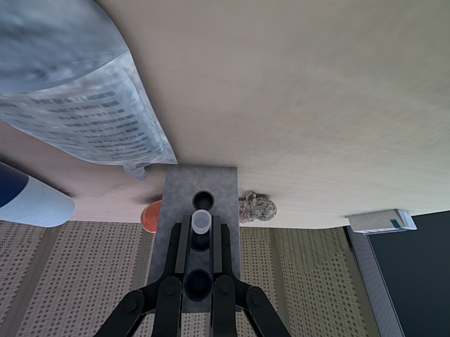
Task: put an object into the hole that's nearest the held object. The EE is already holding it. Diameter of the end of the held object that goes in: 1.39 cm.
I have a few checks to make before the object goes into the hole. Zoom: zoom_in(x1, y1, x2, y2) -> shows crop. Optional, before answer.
zoom_in(150, 180, 250, 280)
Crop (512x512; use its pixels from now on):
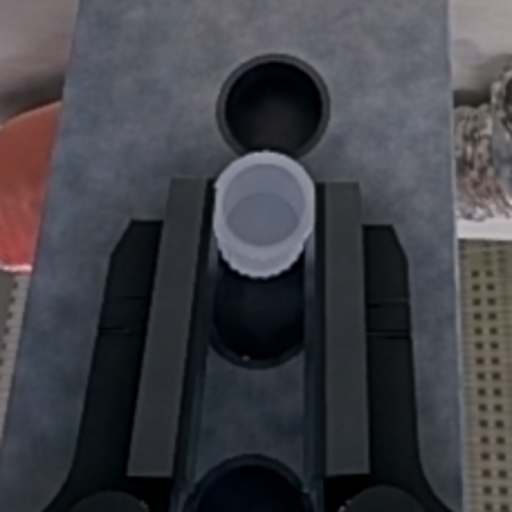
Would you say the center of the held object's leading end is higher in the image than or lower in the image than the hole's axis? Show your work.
Leading end at (262, 232), hole at (261, 299)
Gap along the axis ≈ 9.9 mm
Pushed straight in, it lands at (265, 240)
Its miss has a component of 59.1 px up in the image
Scale that way ≈ 6.45 px/mm
Offset = 59.1 / 6.45 = 9.2 mm
=> higher
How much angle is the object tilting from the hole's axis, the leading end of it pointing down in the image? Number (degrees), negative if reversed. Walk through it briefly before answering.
Leading end at (262, 232)
10 mm back along its center line: (263, 216)
If it were straight, that would be at (258, 223)
The difference has a component of 6.8 px up in the image
At about 7.07 px/mm, that's 6.8 / 7.07 = 1.0 mm
Its back end leans asin(1.0 / 10) = 6° that way, so its leading end points down in the image
=> 6
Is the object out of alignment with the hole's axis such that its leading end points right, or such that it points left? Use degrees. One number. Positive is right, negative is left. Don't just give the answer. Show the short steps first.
Leading end at (262, 232)
10 mm back along its center line: (263, 216)
If it were straight, that would be at (258, 223)
The difference has a component of 3.9 px right
At about 6.82 px/mm, that's 3.9 / 6.82 = 0.6 mm
Its back end leans asin(0.6 / 10) = 3° that way, so its leading end points left
=> -3
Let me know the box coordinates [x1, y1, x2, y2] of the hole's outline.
[206, 242, 316, 360]
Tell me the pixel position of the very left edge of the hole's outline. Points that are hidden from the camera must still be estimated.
(206, 299)
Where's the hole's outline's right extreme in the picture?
(316, 299)
